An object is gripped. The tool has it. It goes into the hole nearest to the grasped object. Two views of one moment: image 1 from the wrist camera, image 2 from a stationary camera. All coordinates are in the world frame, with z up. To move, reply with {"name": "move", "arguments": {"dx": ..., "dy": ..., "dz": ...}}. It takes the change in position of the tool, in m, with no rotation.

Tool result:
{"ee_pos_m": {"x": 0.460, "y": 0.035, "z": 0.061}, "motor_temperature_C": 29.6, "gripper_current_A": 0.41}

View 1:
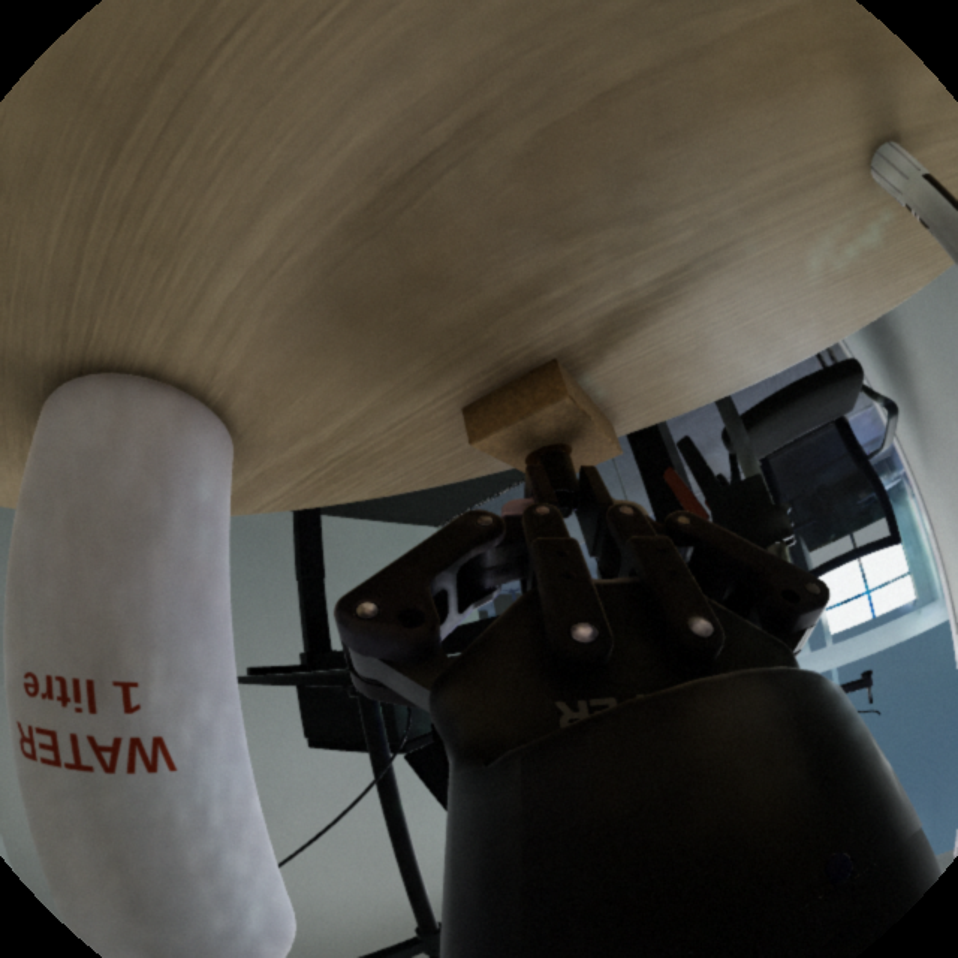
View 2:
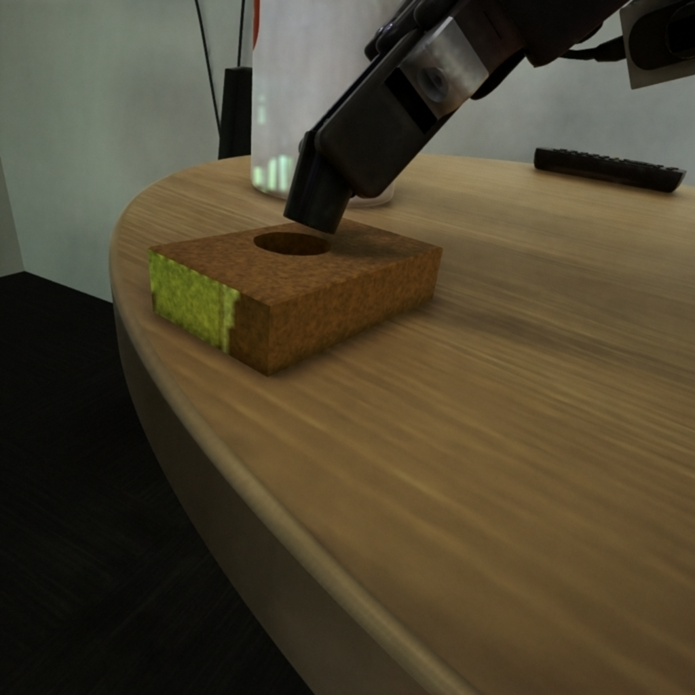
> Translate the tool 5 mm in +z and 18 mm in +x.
{"name": "move", "arguments": {"dx": 0.018, "dy": 0.000, "dz": 0.005}}
